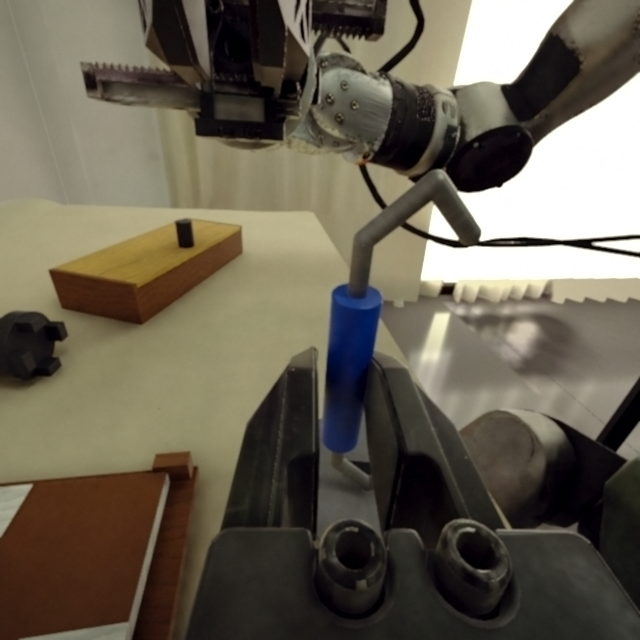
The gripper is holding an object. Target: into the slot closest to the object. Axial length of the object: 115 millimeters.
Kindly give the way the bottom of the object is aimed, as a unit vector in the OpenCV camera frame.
[-0.05, 0.83, 0.56]
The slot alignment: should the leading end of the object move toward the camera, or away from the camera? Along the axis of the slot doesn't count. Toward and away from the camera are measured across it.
away
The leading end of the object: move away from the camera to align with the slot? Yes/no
yes
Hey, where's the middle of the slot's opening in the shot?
[371, 471]
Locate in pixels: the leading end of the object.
[366, 487]
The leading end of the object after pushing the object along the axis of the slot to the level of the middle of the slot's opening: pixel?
[365, 492]
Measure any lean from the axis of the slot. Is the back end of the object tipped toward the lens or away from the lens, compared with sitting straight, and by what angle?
Toward the lens, 4°
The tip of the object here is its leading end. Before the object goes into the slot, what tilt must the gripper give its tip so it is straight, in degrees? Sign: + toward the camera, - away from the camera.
+4°
